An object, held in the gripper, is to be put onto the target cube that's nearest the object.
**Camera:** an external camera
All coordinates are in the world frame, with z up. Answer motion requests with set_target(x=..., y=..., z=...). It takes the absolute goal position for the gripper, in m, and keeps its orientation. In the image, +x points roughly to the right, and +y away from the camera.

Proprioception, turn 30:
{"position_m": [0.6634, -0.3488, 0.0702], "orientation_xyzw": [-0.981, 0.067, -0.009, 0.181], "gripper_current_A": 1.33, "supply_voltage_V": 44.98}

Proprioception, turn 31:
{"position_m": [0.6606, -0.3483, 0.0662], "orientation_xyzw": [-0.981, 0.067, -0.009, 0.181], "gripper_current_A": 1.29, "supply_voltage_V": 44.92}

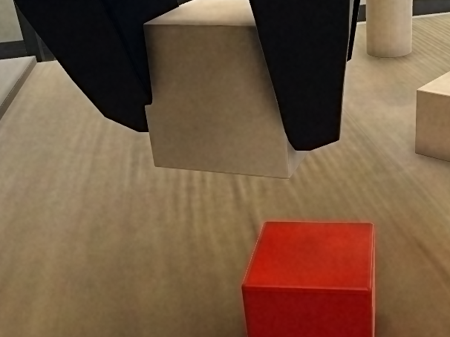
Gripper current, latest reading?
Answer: 1.29 A
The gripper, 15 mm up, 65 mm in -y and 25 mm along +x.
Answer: set_target(x=0.6856, y=-0.4133, z=0.0812)
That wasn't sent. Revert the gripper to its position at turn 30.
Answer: set_target(x=0.6634, y=-0.3488, z=0.0702)
